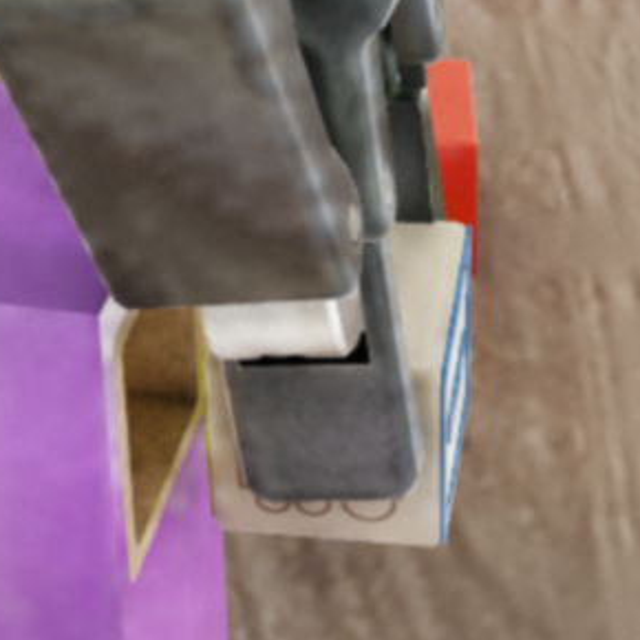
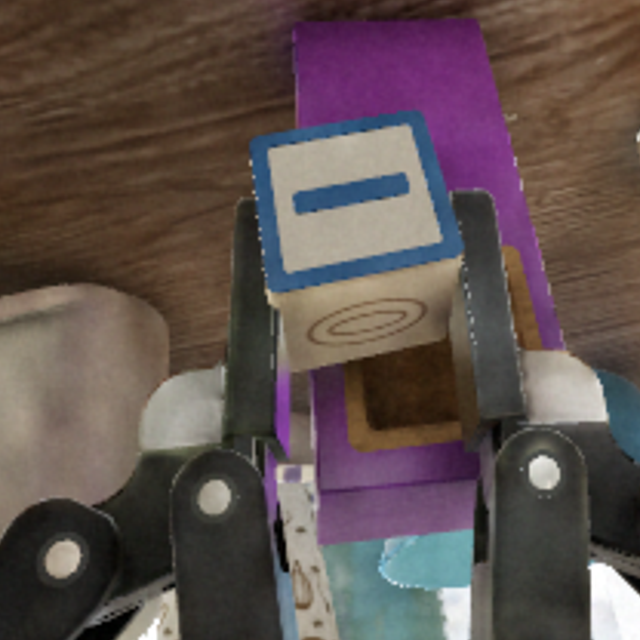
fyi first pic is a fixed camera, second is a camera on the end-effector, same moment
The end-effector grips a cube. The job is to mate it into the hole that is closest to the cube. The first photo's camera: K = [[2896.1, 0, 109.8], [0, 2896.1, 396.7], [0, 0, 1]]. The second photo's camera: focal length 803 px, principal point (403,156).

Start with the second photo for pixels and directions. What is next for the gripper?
Tilt the cube's rear end 4.0° to the right, pivoting on its leading end. Twist it 5.1° clockwise, as seen from its rear end. Shift the cube 17.8 mm to the right and 5.4 mm nearer to the camera. Then push it straight in.
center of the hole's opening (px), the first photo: (162,376)
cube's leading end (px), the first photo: (223,369)
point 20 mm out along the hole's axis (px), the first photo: (319,395)
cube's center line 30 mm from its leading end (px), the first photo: (454,387)
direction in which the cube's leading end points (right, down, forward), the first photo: [-0.98, -0.08, 0.20]
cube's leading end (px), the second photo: (352,286)
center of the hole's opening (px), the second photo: (441,338)
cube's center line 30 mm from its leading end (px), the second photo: (346,189)
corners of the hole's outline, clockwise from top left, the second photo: (352,268), (505,260), (541,415), (367,431)
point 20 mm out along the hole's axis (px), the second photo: (457,282)
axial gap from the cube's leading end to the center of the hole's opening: 3.5 mm
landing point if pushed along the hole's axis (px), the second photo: (351,296)
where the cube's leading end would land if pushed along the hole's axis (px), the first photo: (198,366)
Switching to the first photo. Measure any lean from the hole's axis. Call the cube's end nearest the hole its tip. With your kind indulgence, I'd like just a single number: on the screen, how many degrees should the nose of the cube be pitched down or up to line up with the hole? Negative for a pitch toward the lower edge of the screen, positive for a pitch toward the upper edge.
+2.3°
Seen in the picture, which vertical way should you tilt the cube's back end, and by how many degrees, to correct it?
Down, 2.3°
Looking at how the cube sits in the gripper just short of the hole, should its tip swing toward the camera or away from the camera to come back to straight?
Its tip should swing 3.4° away from the camera.
